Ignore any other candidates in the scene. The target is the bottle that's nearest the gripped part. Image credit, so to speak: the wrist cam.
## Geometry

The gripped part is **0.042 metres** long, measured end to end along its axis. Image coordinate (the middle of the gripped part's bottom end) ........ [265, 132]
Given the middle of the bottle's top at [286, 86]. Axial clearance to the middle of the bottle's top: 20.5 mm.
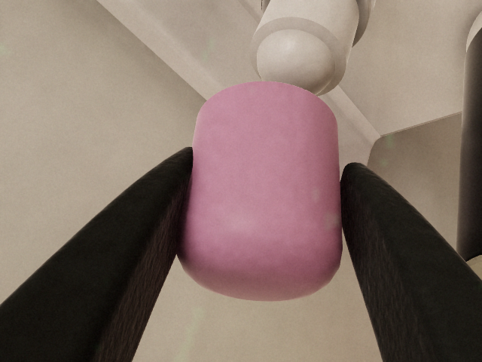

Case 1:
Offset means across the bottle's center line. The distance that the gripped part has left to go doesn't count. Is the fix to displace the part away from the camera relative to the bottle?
Yes
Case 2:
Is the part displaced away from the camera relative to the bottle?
No
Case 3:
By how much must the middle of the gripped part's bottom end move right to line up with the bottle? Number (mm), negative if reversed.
0.9
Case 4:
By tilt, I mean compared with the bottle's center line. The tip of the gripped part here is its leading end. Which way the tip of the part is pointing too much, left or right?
It points too much to the left.
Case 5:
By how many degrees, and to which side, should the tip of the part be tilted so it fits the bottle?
13° to the right
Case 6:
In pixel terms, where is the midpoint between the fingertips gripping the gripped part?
[262, 186]
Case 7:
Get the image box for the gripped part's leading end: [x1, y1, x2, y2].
[196, 80, 337, 170]
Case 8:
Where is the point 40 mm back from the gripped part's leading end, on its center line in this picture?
[255, 281]
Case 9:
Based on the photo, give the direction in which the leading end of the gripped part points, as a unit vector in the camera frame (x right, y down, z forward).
[0.09, -0.85, 0.52]
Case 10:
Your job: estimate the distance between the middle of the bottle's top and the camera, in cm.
12.0 cm
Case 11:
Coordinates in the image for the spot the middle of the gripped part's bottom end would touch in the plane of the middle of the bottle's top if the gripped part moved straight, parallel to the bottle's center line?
[285, 79]
